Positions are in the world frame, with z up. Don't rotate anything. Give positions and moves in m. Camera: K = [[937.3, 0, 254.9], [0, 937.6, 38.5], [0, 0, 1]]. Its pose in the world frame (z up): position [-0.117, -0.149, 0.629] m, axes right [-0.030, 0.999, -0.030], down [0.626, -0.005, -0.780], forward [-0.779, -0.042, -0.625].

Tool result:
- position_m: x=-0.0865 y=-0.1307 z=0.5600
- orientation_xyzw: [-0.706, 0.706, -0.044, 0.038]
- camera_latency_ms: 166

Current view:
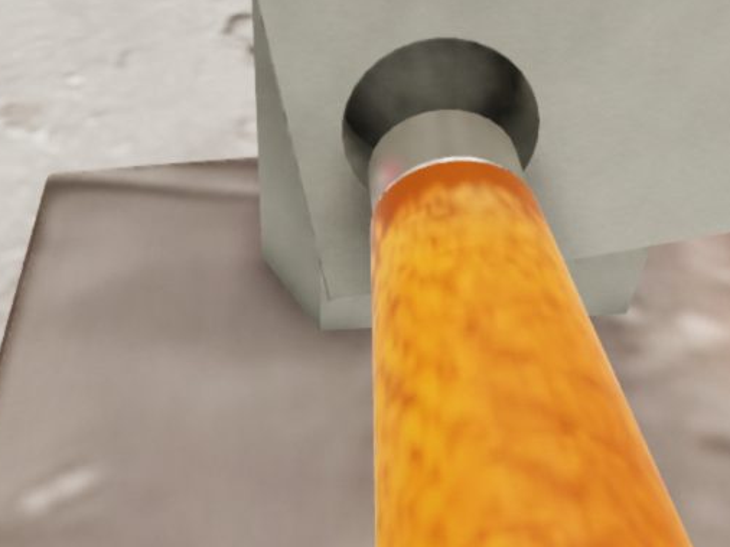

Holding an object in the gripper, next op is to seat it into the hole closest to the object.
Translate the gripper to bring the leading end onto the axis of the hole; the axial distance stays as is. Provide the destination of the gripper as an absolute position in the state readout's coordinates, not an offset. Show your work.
Now at x=-0.0865 y=-0.1307 z=0.5600
Move by x=-0.0008 y=0.0003 z=0.0025
x: -0.0865 - 0.0008 = -0.0873
y: -0.1307 + 0.0003 = -0.1304
z: 0.5600 + 0.0025 = 0.5625
Answer: x=-0.0873 y=-0.1304 z=0.5625
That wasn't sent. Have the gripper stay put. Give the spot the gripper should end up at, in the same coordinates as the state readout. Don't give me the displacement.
x=-0.0865 y=-0.1307 z=0.5600
